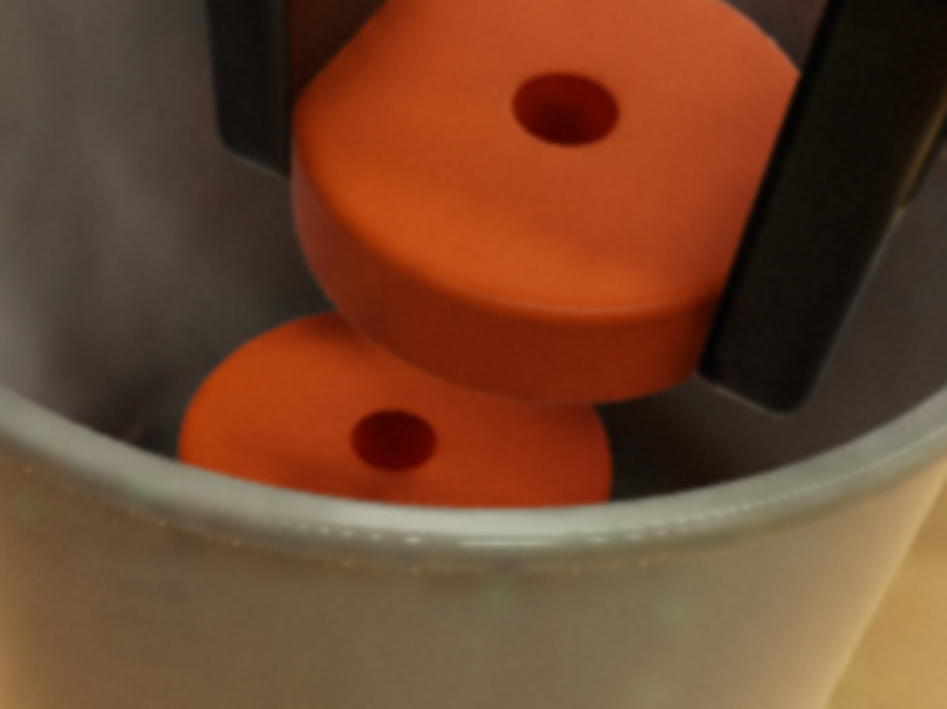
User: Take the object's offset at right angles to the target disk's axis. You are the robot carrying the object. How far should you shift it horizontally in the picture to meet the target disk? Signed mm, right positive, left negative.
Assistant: -9.5 mm
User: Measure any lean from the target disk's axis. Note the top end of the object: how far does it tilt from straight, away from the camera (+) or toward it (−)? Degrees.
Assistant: -11°
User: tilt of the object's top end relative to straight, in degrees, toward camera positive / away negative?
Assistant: +11°
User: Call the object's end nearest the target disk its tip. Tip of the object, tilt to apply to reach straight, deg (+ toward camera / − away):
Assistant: 11°
